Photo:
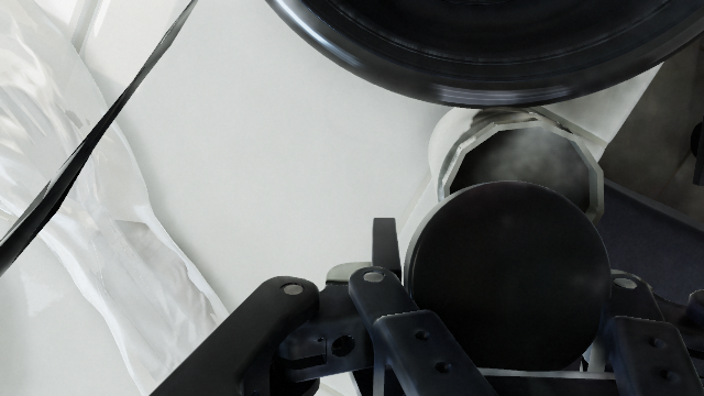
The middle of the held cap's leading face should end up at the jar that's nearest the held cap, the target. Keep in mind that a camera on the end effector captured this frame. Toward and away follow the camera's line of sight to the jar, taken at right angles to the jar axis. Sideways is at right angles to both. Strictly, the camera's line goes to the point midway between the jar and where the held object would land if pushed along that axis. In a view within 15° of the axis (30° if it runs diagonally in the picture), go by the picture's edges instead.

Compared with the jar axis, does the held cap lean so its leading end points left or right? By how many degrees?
left, 13°
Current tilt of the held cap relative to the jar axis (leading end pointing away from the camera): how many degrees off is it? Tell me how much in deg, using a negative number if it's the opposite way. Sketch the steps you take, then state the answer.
Leading end at (497, 276)
10 mm back along its center line: (509, 283)
If it were straight, that would be at (504, 293)
The difference has a component of 5.7 px closer to the camera
At about 4.35 px/mm, that's 5.7 / 4.35 = 1.3 mm
Its back end leans asin(1.3 / 10) = 7° that way, so its leading end points farther from the camera
=> 7
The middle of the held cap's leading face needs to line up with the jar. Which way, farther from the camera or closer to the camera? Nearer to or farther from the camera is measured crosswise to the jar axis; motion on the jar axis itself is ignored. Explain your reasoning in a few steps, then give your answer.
Leading end at (497, 276), jar at (523, 199)
Gap along the axis ≈ 9.1 mm
Pushed straight on, it lands at (491, 263)
Its miss has a component of 41.4 px farther from the camera
Scale that way ≈ 3.87 px/mm
Offset = 41.4 / 3.87 = 10.7 mm
=> closer
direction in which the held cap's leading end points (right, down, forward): [-0.01, 0.00, 1.00]
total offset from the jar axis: 18.0 mm
